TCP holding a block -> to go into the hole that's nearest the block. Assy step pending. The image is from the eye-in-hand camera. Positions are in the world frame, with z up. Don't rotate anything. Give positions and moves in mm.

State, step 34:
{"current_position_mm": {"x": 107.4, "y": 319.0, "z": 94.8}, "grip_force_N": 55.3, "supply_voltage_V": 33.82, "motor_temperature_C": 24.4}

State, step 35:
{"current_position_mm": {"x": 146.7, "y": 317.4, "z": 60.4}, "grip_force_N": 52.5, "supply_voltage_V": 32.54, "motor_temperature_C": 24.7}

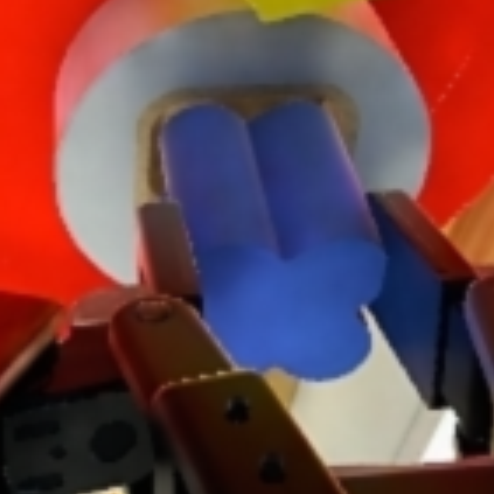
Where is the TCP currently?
{"x": 146.7, "y": 317.4, "z": 60.4}
